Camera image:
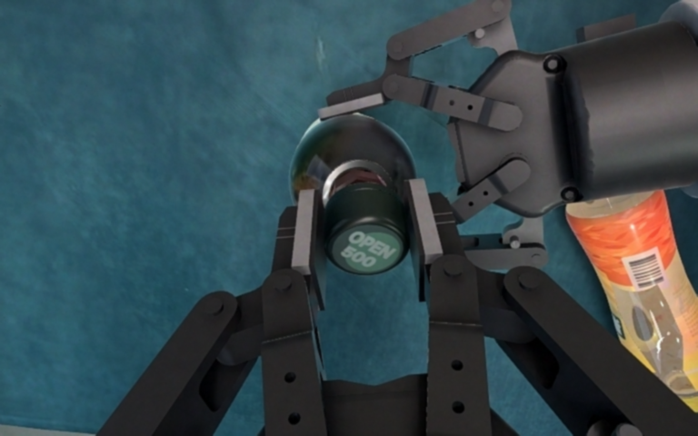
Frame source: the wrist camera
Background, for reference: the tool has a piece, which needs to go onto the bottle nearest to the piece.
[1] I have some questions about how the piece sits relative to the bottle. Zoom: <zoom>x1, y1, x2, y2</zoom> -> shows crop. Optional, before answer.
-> <zoom>290, 180, 410, 300</zoom>
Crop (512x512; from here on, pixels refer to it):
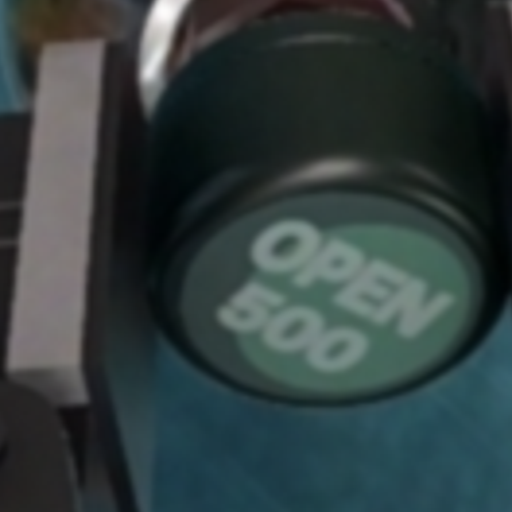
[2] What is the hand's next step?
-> Tilt the piece's back end 27.5° up in the image, pivoting on its leading end. Then push it straight on.
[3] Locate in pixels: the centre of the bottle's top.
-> (305,112)
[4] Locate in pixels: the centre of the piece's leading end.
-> (318,143)
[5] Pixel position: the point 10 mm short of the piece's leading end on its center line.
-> (324,223)
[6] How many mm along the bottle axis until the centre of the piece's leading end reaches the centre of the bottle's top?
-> Hard to tell when looking along the axis: probably 0 to 16 mm. A look from the side would help.
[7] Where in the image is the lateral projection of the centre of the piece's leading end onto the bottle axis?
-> (314,140)
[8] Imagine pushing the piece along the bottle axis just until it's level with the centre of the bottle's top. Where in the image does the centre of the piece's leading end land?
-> (309,115)
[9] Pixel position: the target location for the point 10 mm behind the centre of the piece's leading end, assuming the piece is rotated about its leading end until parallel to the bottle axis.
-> (327,173)
